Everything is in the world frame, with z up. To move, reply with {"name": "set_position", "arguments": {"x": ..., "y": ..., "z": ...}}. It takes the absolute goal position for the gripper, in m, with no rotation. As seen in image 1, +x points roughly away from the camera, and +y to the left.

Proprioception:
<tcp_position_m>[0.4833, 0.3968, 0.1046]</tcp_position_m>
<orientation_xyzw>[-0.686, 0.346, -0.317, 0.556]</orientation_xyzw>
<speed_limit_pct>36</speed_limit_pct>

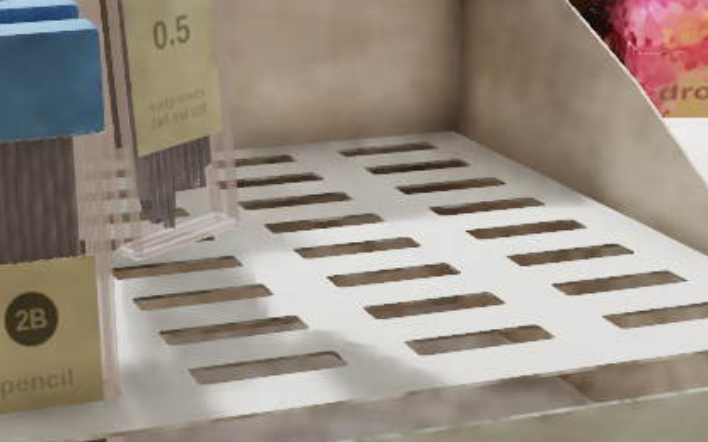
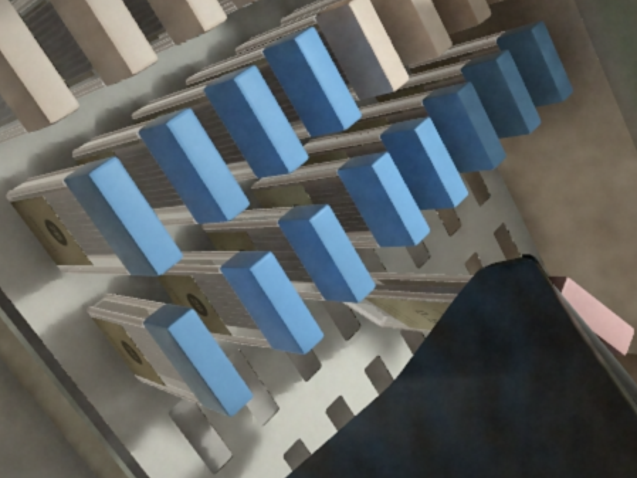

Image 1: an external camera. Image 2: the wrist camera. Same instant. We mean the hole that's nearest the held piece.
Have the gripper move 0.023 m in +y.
{"name": "set_position", "arguments": {"x": 0.4833, "y": 0.4198, "z": 0.1046}}

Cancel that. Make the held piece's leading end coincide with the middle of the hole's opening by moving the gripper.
{"name": "set_position", "arguments": {"x": 0.4788, "y": 0.3966, "z": 0.1020}}
